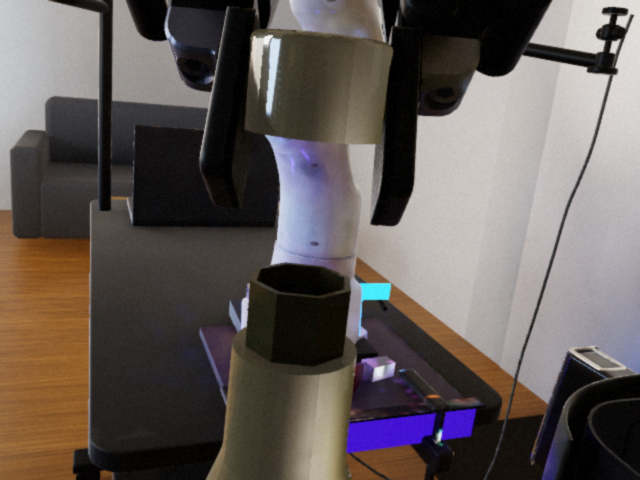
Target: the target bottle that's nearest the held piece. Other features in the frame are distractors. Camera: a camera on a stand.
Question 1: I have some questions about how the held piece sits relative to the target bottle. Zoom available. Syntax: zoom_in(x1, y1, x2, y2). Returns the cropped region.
zoom_in(80, 0, 470, 390)
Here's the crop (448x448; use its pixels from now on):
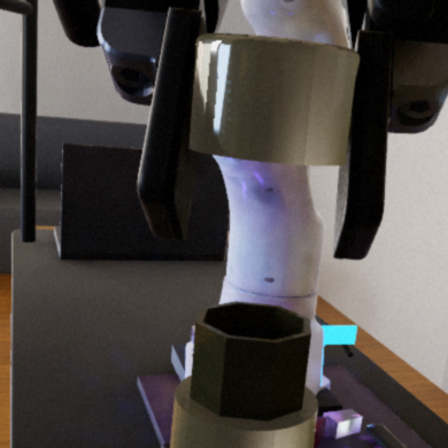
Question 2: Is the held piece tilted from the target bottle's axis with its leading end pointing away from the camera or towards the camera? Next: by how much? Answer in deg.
0°
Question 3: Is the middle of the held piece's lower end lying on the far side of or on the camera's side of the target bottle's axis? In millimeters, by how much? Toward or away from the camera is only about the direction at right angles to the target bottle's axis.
5.0 mm to the camera's side
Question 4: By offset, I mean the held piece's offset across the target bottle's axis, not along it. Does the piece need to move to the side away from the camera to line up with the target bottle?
Yes
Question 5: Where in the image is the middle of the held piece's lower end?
(268, 153)
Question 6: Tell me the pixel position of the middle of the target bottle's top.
(254, 320)
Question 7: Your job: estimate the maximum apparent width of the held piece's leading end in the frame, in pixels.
163
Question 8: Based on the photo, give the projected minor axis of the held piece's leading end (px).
15
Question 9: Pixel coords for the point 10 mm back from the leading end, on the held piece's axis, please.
(273, 99)
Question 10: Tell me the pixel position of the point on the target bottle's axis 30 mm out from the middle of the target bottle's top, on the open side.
(268, 176)
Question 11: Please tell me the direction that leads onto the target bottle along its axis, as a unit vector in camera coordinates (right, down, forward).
[-0.10, 0.96, 0.26]
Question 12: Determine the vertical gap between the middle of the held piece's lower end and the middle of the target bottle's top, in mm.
34.9
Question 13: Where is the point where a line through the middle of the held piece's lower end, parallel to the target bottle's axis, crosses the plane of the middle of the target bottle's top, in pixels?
(251, 328)
